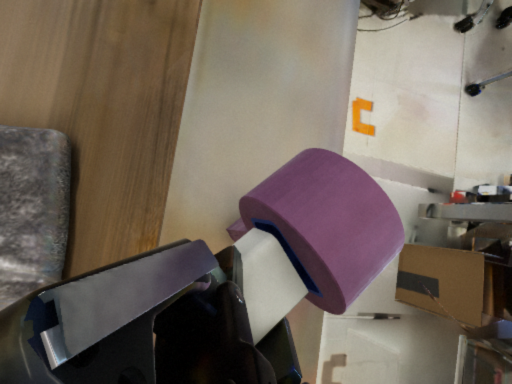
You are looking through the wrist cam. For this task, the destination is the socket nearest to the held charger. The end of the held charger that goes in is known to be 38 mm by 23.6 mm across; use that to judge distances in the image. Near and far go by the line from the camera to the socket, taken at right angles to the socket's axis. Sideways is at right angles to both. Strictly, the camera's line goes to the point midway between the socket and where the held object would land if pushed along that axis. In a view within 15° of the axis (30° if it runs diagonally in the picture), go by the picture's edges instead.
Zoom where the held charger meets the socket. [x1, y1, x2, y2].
[210, 170, 360, 320]
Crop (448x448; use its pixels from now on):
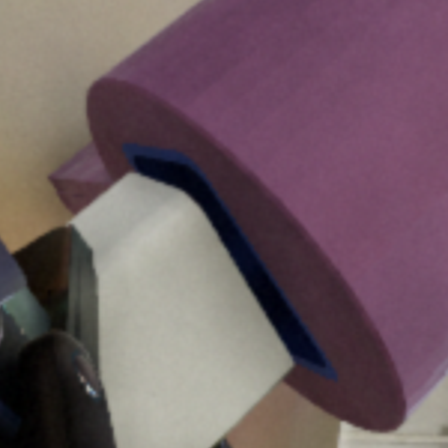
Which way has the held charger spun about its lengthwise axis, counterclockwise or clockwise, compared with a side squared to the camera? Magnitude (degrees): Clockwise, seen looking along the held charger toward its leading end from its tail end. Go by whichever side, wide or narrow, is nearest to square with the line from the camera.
clockwise, 31°
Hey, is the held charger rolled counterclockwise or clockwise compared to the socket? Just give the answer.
clockwise
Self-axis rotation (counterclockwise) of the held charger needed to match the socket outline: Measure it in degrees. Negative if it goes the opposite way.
6
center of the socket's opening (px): (225, 258)
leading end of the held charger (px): (213, 266)
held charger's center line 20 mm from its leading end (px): (122, 348)
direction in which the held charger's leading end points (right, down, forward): [0.75, -0.58, 0.31]
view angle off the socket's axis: 75°
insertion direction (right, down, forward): [0.75, -0.58, 0.32]
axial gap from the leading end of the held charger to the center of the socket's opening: 2 mm
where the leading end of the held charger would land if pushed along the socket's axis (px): (224, 256)
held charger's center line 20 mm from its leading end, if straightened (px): (122, 348)
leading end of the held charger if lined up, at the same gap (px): (214, 267)
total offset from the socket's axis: 0 mm
